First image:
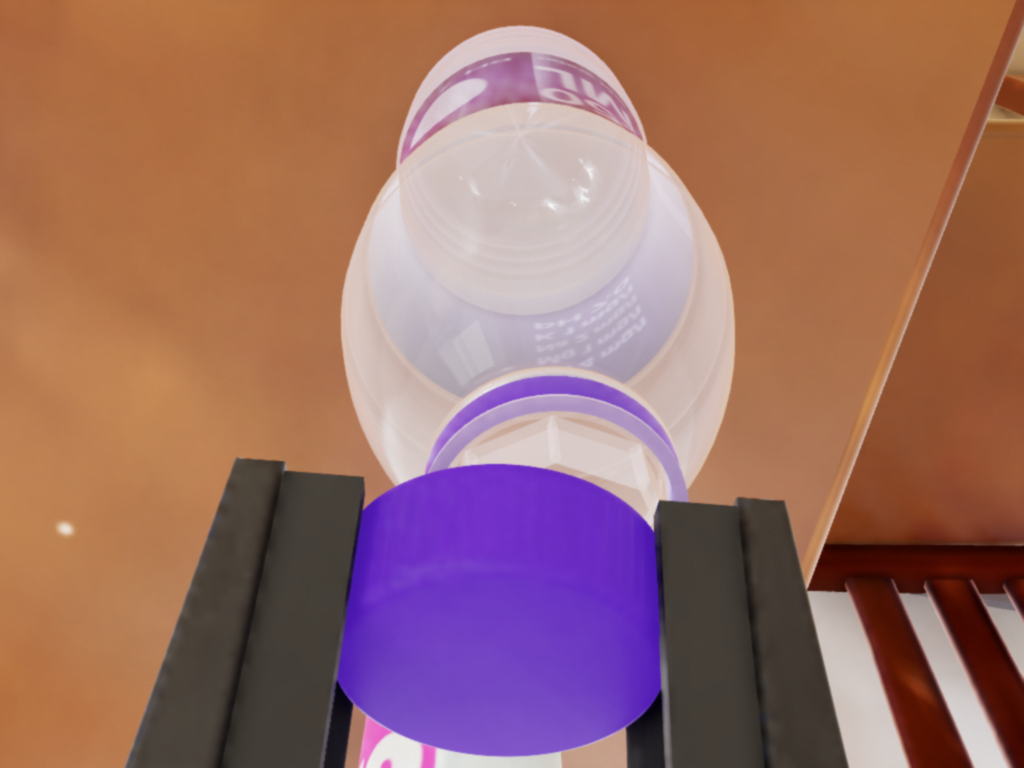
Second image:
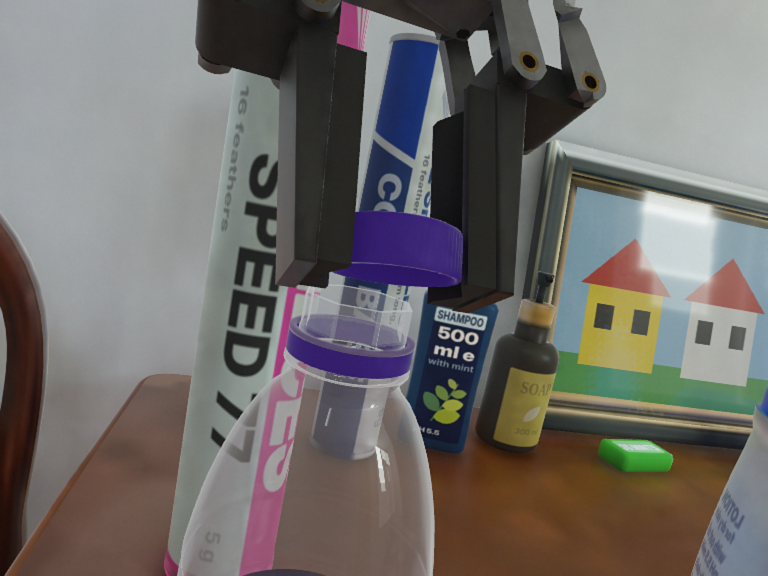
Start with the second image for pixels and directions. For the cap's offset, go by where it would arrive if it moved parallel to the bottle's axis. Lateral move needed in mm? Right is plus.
-7 mm

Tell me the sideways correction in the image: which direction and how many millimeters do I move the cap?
Left, 7 mm

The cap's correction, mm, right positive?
-7 mm

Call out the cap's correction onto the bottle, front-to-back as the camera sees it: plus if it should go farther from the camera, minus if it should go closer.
+1 mm

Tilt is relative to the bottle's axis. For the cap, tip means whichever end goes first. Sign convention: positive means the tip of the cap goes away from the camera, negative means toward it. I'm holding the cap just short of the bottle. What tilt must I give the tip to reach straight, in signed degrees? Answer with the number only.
17

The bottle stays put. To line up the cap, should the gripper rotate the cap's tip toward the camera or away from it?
Rotate the tip 17° away from the camera.

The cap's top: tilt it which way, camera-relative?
Toward the camera.

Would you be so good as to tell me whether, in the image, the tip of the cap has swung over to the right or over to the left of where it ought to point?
It has swung 5° over to the right.
